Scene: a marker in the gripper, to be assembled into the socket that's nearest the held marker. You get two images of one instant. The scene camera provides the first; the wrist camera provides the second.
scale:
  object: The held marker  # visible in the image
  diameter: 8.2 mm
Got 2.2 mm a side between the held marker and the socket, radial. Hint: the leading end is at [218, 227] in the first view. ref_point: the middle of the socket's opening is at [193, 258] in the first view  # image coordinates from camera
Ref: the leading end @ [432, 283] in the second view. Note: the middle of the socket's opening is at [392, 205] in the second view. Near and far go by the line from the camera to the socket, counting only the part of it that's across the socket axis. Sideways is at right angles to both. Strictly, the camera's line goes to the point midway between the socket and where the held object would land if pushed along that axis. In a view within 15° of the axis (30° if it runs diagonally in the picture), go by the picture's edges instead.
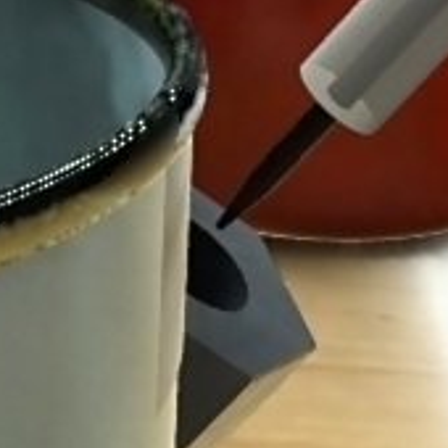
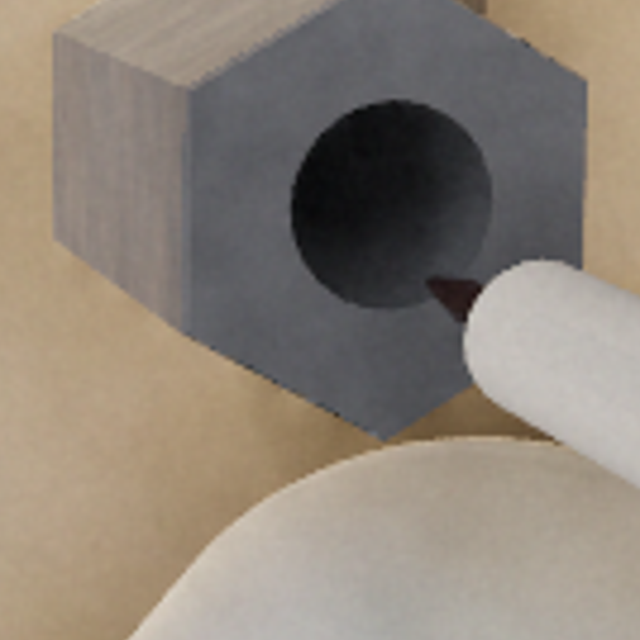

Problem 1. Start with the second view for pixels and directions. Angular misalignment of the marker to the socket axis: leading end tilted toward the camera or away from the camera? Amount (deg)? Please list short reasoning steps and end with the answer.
Leading end at [432, 283]
20 mm back along its center line: [568, 352]
If it were straight, that would be at [567, 353]
The difference has a component of 0.3 px away from the camera
At about 17.8 px/mm, that's 0.3 / 17.8 = 0.0 mm
Its back end leans asin(0.0 / 20) = 0° that way
Final answer: 0 degrees
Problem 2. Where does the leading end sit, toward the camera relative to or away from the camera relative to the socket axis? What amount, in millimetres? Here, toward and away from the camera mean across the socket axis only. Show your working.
The second view: leading end at [432, 283], socket at [392, 205]
The first view: leading end at [218, 227], socket at [193, 258]
Let g be the gap along the axis, d the offset away from the second view's camera, and s the offset downward in the second view
s ≈ 3.0 mm
In the second view it looks 3.9 mm out along the axis: 0.36 g + 0.93 d - 0.02 s = 3.9
In the first view it looks 3.4 mm out along the axis: 0.9 g - 0.27 d - 0.33 s = 3.4
Solving: g = 5.5 mm, d = 2.1 mm
Final answer: Away, 2.1 mm
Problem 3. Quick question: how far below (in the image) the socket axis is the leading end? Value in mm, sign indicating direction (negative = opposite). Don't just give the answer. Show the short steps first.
Leading end at [432, 283], socket at [392, 205]
Gap along the axis ≈ 5.5 mm
Pushed straight in, it lands at [400, 266]
Its miss has a component of 51.4 px down in the image
Scale that way ≈ 16.94 px/mm
Offset = 51.4 / 16.94 = 3.0 mm
Final answer: +3.0
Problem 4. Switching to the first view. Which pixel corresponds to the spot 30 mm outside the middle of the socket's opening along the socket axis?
[416, 18]
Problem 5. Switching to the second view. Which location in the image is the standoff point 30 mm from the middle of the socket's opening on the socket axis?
[594, 298]
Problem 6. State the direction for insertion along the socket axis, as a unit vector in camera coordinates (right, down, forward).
[-0.37, -0.12, 0.92]
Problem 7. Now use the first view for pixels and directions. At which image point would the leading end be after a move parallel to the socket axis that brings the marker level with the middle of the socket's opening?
[179, 270]
